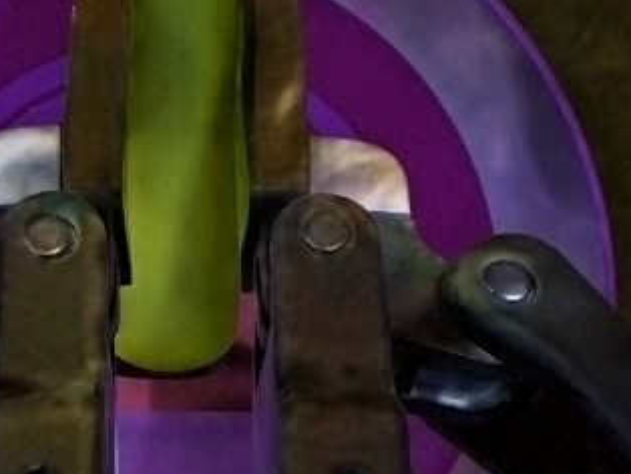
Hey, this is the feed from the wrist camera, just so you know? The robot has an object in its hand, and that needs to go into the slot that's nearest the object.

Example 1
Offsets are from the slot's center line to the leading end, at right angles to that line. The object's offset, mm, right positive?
1.9 mm
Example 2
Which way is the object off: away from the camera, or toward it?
toward
